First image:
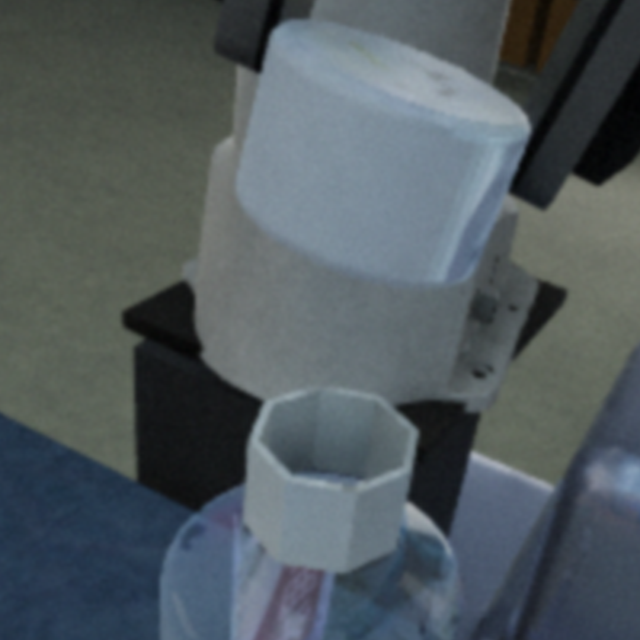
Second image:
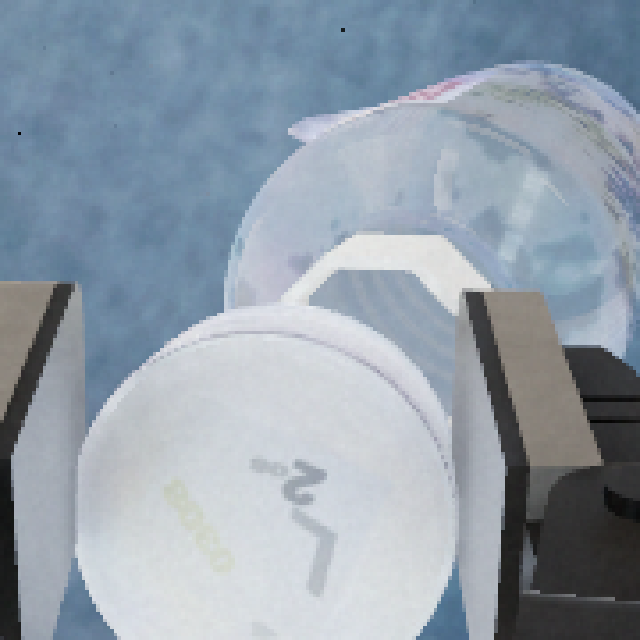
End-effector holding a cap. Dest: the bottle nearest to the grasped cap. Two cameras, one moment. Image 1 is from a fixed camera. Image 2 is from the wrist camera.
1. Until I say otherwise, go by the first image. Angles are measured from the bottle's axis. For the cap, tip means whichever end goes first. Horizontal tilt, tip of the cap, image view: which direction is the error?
Left

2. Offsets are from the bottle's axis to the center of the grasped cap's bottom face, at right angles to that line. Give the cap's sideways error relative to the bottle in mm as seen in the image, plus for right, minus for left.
-0.9 mm

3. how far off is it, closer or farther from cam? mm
closer, 2.6 mm

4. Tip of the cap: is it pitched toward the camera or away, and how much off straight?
Toward, 3°

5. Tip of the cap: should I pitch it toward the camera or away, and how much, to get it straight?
Away, 3°

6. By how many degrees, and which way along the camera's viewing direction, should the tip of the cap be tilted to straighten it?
3° away from the camera
